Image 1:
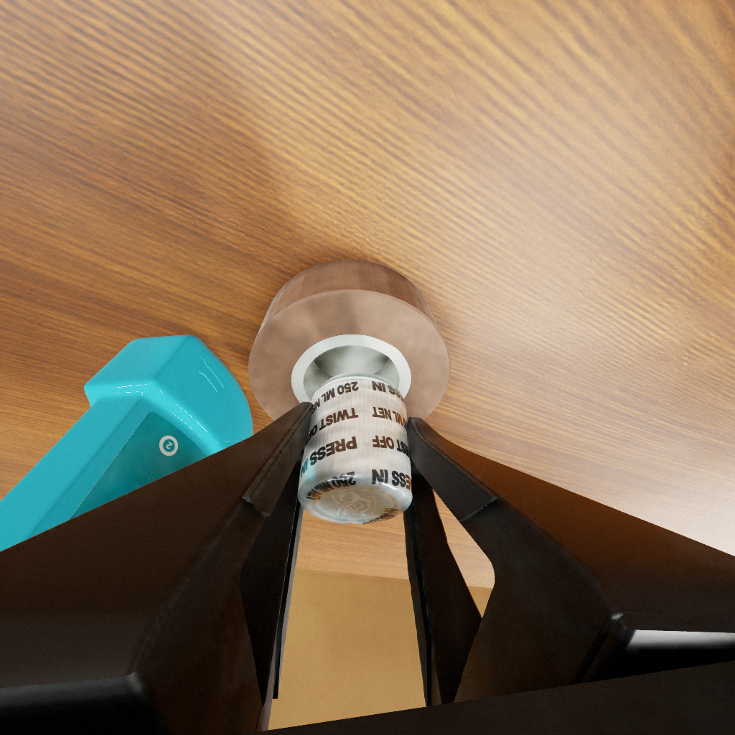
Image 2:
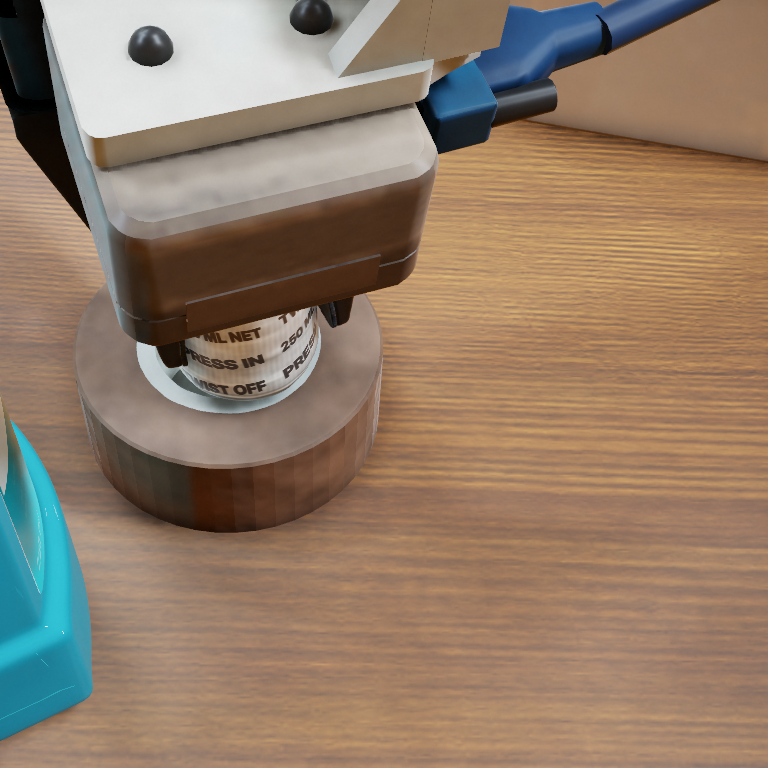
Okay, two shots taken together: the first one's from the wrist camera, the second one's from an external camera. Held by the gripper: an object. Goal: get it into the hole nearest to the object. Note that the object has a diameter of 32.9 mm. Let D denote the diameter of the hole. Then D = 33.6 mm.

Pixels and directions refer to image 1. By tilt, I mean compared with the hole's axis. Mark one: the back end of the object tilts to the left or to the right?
left

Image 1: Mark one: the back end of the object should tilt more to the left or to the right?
right

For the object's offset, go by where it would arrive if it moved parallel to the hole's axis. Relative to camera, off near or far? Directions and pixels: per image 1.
Far

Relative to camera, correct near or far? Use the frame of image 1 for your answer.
Near

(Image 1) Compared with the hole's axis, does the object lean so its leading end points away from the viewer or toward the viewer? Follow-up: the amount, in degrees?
toward, 5.7 degrees

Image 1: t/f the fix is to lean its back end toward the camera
true

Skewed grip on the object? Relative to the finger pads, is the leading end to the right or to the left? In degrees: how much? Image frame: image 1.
right, 1.5 degrees
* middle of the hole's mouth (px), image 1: (351, 384)
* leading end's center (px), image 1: (358, 401)
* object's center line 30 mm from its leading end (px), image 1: (355, 482)
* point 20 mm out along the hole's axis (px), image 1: (352, 428)
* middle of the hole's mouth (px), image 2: (229, 340)
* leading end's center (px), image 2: (246, 345)
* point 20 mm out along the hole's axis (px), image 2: (225, 280)
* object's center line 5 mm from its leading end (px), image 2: (244, 333)
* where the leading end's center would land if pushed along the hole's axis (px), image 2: (246, 354)
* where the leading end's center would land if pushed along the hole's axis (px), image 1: (358, 395)

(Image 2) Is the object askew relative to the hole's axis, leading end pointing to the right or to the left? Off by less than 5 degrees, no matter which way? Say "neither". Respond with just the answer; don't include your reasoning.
neither
